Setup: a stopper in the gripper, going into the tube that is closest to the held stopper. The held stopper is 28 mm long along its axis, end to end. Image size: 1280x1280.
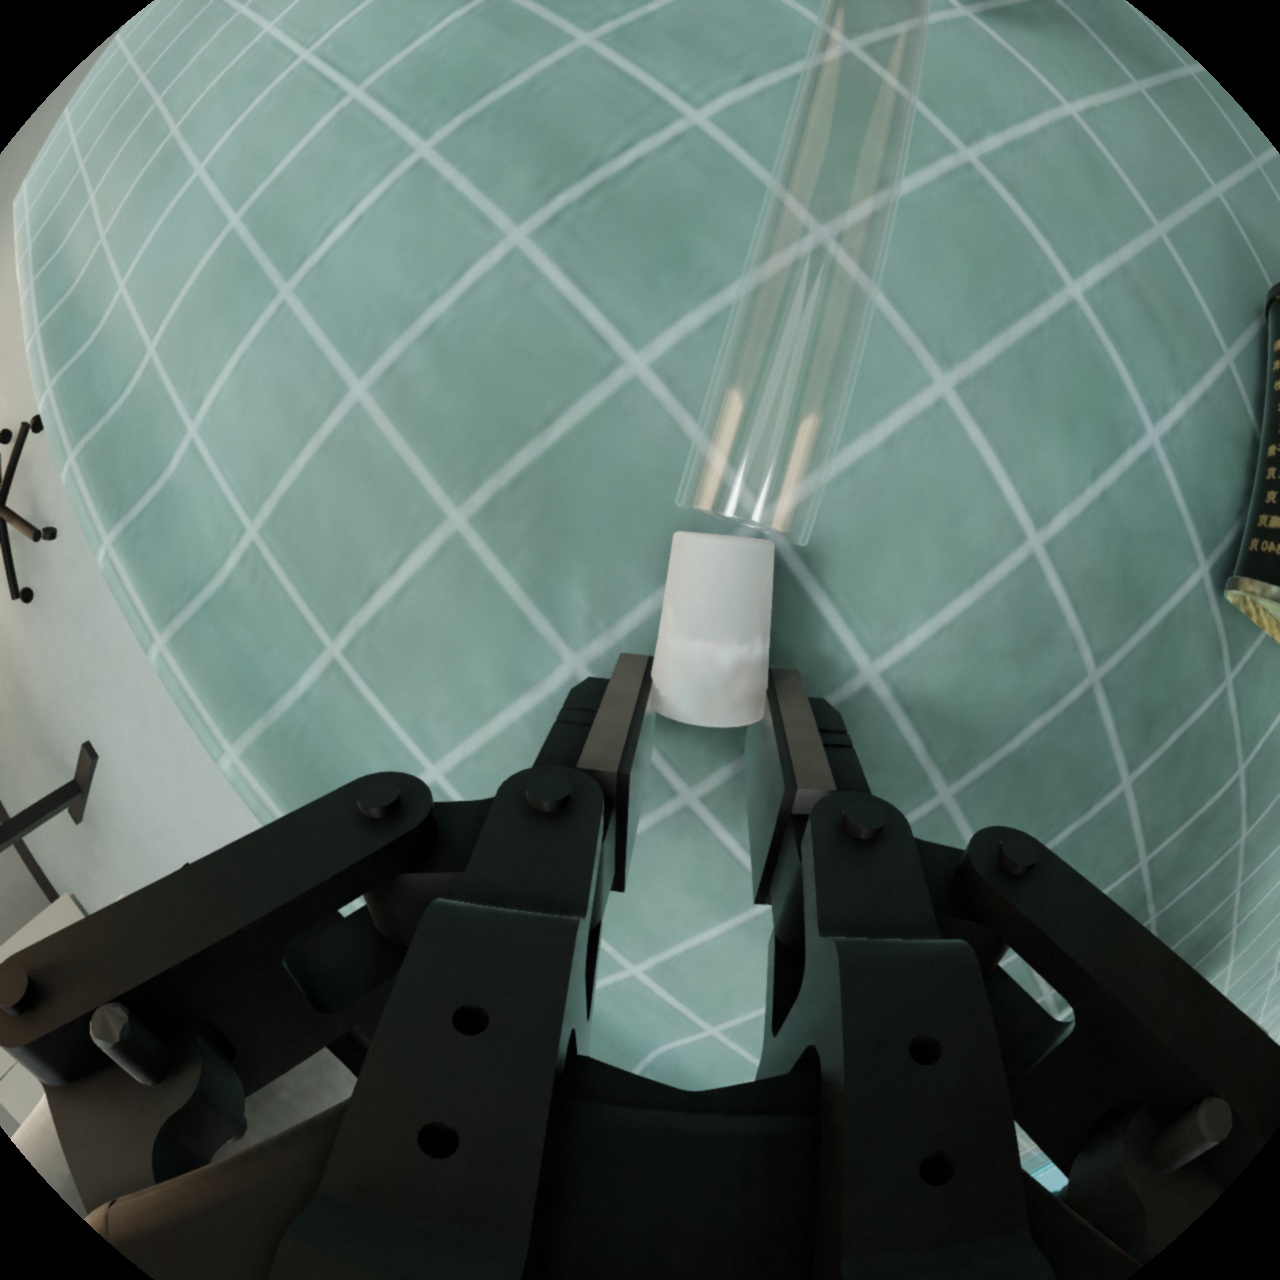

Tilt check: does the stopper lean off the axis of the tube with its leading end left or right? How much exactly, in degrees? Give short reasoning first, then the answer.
Leading end at (724, 535)
20 mm back along its center line: (711, 660)
If it were straight, that would be at (687, 653)
The difference has a component of 25.1 px right
At about 6.15 px/mm, that's 25.1 / 6.15 = 4.1 mm
Its tail end leans asin(4.1 / 20) = 12° that way, so its leading end points left
So: Left, 12 degrees

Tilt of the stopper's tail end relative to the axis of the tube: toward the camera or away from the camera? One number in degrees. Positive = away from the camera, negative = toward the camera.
-3

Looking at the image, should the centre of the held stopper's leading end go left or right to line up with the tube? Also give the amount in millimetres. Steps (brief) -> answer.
Leading end at (724, 535), tube at (740, 523)
Gap along the axis ≈ 2.8 mm
Pushed straight in, it lands at (729, 518)
Its miss has a component of 12.2 px left
Scale that way ≈ 6.7 px/mm
Offset = 12.2 / 6.7 = 1.8 mm
So: Right, 1.8 mm

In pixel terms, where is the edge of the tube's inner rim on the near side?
(740, 526)

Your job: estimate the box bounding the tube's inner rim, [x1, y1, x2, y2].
[680, 505, 800, 543]

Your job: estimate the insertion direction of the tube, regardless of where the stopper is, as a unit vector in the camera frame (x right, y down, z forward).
[0.27, -0.92, -0.29]

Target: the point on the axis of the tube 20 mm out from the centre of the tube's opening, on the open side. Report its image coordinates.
(700, 651)

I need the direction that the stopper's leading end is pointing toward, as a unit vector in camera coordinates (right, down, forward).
[0.08, -0.97, -0.21]

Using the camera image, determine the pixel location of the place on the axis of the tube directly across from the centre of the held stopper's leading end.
(735, 542)
